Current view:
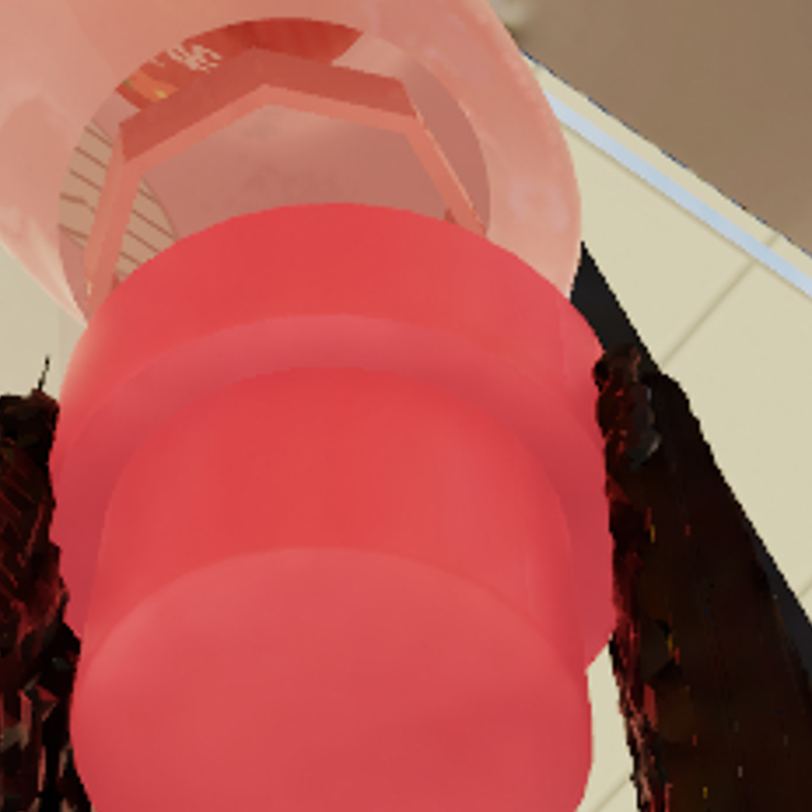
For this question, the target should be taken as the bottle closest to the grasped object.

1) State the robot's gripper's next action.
Tilt the grasped object's tail end 11 degrees to the right and 3 degrees nearer to the camera, pivoting on its leading end. Then guide it straight on.
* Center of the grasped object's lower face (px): x=338, y=447
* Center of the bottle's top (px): x=288, y=270
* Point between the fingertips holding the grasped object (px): x=332, y=420
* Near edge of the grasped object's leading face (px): x=265, y=208
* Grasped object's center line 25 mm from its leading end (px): x=329, y=731
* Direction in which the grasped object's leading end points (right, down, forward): [0.08, -0.46, 0.88]
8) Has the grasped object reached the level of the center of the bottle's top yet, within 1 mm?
No
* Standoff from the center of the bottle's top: 25.6 mm
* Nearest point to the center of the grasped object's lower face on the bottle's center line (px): x=340, y=449
